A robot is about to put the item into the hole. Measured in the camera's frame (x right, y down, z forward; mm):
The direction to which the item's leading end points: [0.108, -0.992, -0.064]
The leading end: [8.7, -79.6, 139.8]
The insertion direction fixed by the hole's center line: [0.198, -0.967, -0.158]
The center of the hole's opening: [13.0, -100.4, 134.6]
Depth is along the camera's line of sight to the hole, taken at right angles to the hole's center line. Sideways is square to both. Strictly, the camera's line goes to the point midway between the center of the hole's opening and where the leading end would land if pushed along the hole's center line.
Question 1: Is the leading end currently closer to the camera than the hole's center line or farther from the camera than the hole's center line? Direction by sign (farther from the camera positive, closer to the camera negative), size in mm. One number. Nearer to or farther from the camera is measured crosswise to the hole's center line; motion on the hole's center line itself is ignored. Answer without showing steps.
1.7
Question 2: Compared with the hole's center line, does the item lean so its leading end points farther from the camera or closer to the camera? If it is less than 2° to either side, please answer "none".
Farther
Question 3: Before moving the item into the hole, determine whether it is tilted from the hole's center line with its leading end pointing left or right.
Left
